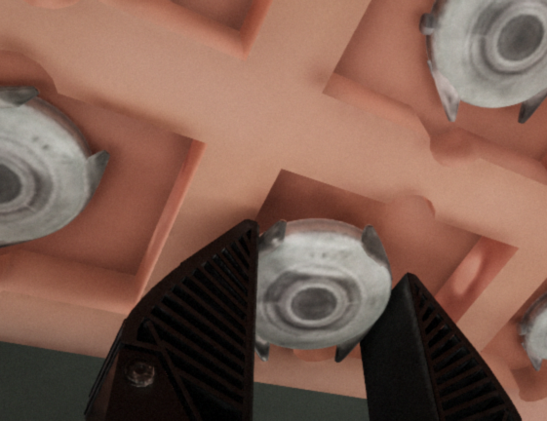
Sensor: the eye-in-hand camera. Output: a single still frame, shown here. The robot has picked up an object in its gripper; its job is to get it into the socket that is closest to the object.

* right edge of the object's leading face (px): (386, 259)
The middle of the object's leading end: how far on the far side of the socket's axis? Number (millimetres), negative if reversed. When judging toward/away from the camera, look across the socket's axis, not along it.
-18
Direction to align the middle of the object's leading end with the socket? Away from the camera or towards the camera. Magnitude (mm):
18 mm away
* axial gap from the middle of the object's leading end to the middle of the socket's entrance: 8 mm
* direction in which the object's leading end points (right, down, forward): [-0.11, -0.59, 0.80]
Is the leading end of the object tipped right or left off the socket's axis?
right
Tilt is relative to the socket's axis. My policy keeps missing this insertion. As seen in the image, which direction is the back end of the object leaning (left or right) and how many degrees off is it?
Left, 5 degrees
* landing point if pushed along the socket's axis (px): (305, 257)
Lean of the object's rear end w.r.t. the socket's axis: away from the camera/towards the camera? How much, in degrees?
4 degrees towards
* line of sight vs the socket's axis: 48 degrees
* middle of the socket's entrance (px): (361, 286)
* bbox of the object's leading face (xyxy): [232, 214, 387, 330]
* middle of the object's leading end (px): (310, 276)
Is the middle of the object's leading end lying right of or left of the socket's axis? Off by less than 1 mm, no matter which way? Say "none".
left
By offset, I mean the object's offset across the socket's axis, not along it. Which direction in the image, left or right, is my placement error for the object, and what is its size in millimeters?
Left, 13 mm
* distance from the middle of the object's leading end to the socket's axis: 22 mm
